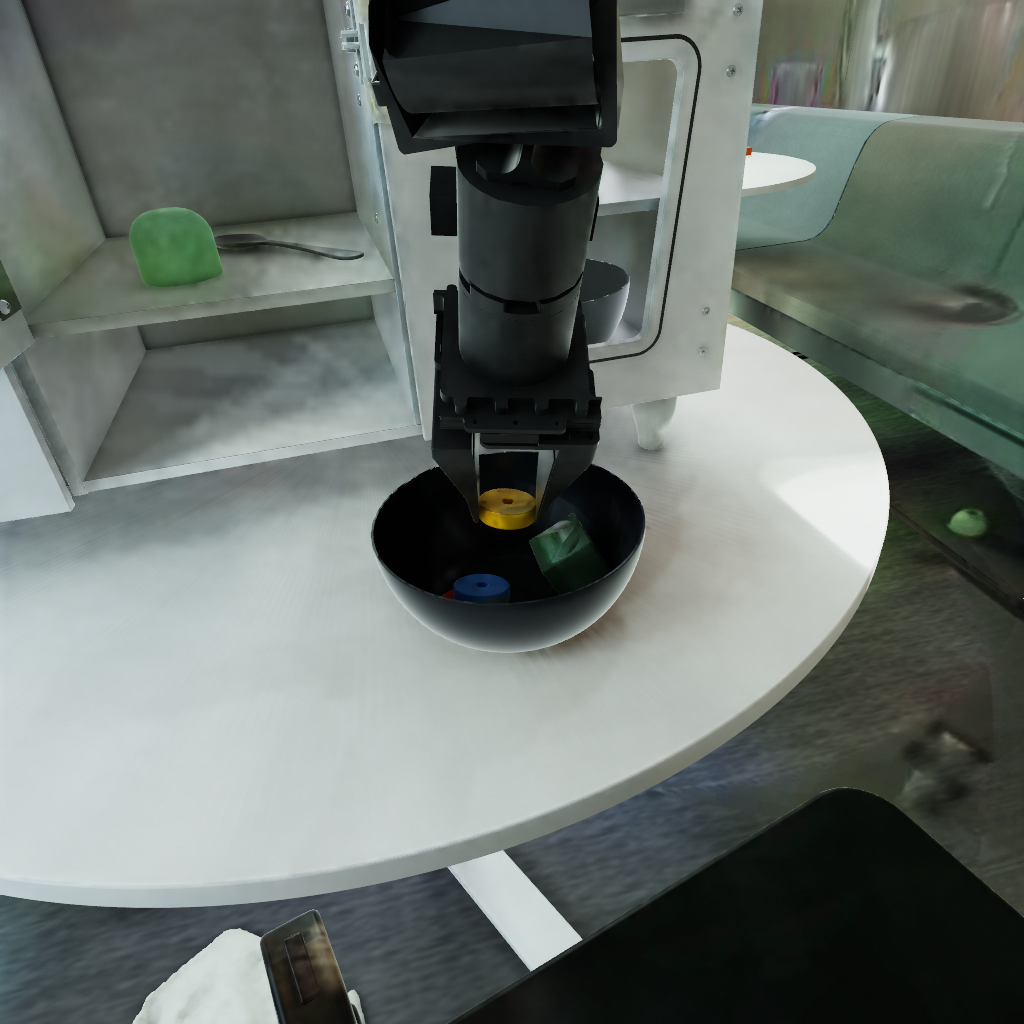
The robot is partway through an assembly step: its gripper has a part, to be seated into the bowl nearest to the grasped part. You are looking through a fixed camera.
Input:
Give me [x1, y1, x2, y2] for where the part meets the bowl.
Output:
[180, 260, 720, 800]
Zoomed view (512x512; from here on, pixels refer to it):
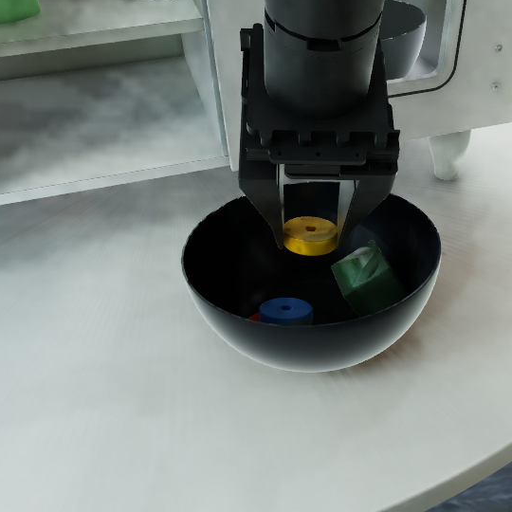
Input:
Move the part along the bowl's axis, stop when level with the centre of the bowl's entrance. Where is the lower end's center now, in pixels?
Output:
(310, 249)
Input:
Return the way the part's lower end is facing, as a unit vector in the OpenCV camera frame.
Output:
[-0.07, 0.88, 0.48]
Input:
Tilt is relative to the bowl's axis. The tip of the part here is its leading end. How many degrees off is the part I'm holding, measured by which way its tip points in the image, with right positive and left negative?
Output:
-7°
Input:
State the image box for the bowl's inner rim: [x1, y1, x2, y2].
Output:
[183, 182, 438, 325]
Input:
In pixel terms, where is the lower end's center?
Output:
(309, 242)
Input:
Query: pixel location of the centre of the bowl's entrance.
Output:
(310, 242)
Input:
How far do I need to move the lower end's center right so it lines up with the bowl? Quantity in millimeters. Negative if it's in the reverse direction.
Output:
0.6
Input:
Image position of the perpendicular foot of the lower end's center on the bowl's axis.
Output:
(310, 235)
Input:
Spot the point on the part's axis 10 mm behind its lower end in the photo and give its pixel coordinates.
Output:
(310, 229)
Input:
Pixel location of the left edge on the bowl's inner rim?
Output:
(184, 251)
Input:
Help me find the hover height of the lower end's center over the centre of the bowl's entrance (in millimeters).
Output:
5.3 mm
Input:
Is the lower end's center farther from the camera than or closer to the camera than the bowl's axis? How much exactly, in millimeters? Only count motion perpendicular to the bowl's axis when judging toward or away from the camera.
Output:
closer, 8.3 mm
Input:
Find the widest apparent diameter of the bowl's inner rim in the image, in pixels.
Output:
255 px
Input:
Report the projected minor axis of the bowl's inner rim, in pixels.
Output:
141 px
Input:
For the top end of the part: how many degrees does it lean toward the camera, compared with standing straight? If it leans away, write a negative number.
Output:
-4°
